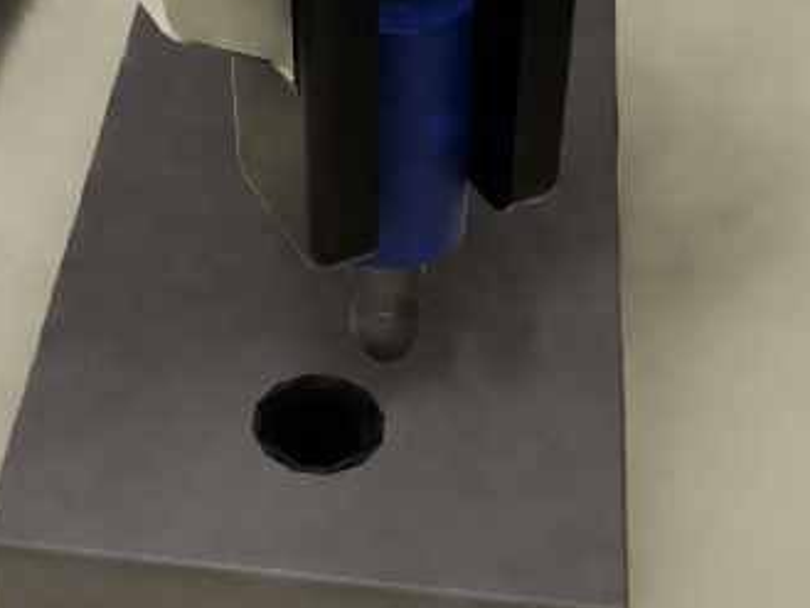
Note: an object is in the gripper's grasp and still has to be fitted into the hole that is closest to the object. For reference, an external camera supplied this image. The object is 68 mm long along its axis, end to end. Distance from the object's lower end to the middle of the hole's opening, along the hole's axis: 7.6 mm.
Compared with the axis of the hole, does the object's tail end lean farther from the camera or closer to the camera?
farther

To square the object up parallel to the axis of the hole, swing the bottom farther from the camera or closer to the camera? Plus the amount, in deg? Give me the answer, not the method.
farther, 4°

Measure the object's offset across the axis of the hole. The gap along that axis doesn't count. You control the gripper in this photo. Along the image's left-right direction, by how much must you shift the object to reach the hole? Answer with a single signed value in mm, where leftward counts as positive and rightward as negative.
+7.1 mm

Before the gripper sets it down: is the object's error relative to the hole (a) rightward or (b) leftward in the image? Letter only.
a

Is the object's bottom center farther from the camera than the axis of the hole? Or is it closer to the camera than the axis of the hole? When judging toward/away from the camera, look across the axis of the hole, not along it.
farther

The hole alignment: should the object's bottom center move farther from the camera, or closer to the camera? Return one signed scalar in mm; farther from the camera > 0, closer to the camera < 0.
-5.2

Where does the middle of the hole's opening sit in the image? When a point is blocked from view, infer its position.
x=318, y=423

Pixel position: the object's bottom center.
x=386, y=349

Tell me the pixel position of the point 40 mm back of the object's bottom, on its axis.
x=390, y=41

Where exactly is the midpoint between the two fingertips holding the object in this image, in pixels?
x=394, y=182

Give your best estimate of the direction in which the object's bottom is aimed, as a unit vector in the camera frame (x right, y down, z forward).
[0.06, 0.73, 0.68]

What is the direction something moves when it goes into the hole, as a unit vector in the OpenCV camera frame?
[0.01, 0.67, 0.74]

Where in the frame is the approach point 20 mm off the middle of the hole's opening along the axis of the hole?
x=325, y=299

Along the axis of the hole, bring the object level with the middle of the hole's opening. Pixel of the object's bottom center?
x=382, y=394

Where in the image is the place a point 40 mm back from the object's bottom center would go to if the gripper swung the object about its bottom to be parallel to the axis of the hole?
x=413, y=60
